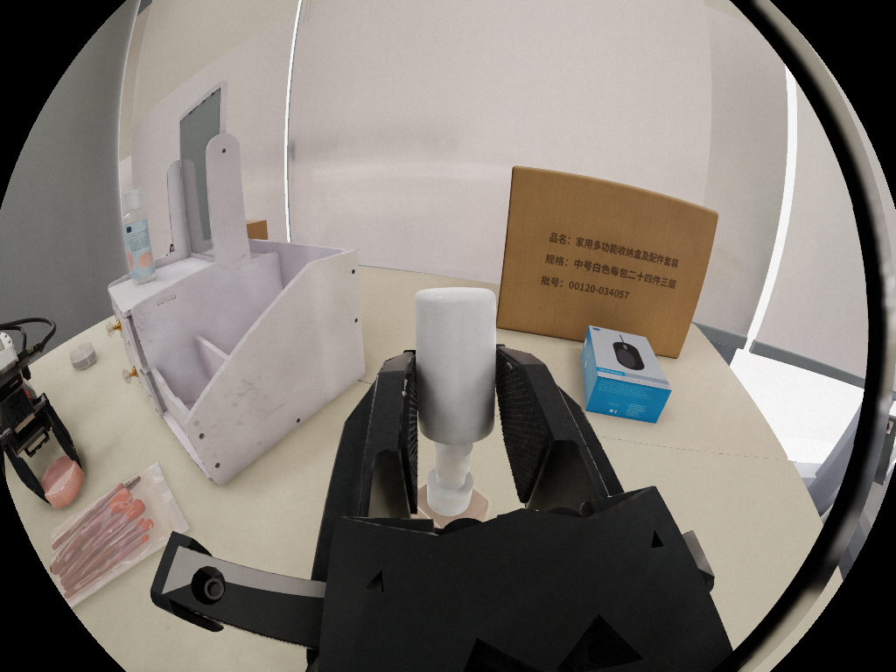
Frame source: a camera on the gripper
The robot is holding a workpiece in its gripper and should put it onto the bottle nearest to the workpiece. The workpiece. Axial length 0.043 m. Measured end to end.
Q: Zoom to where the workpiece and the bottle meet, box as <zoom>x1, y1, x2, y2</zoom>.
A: <zoom>290, 260, 590, 560</zoom>
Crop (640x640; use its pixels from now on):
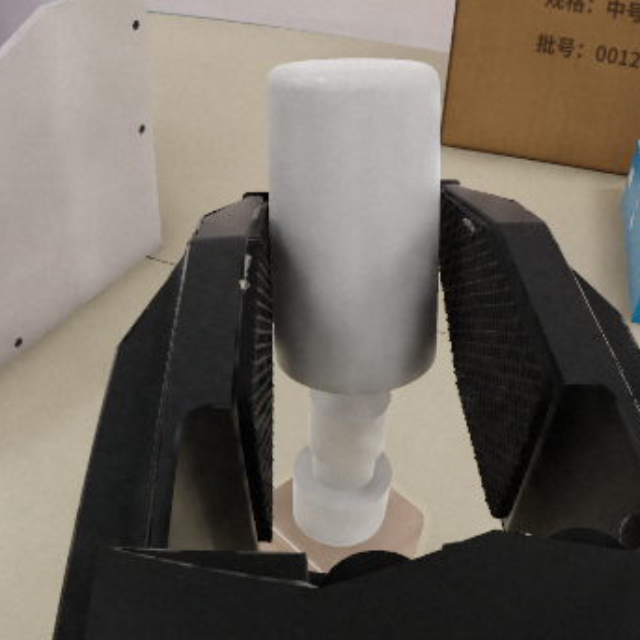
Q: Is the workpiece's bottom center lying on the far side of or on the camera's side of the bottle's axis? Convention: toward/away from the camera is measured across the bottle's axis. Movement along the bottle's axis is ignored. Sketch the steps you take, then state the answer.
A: Bottom at [355, 353], bottle at [350, 390]
Gap along the axis ≈ 17.6 mm
Pushed straight on, it lands at [348, 428]
Its miss has a component of 38.5 px towards the camera
Scale that way ≈ 4.26 px/mm
Offset = 38.5 / 4.26 = 9.0 mm
Final answer: camera's side
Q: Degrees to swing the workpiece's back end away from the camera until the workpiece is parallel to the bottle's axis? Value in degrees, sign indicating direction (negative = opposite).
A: -14
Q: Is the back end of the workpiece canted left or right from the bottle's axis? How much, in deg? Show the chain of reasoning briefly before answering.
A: Bottom at [355, 353]
30 mm back along its center line: [353, 156]
If it were straight, that would be at [372, 177]
The difference has a component of 21.2 px left
At about 7.67 px/mm, that's 21.2 / 7.67 = 2.8 mm
Its back end leans asin(2.8 / 30) = 5° that way, so its bottom points right
Final answer: left, 5 degrees
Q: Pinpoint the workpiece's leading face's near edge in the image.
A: [349, 395]
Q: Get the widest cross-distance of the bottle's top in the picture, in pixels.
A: 82 px
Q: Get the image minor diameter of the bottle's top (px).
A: 58 px
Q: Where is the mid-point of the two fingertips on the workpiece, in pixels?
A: [348, 199]
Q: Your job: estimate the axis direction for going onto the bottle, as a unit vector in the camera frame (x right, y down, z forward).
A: [-0.06, 0.89, 0.46]
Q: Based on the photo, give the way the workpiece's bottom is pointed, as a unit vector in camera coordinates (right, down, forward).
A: [0.02, 0.98, 0.22]
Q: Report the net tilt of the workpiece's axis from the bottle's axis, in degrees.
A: 15 degrees
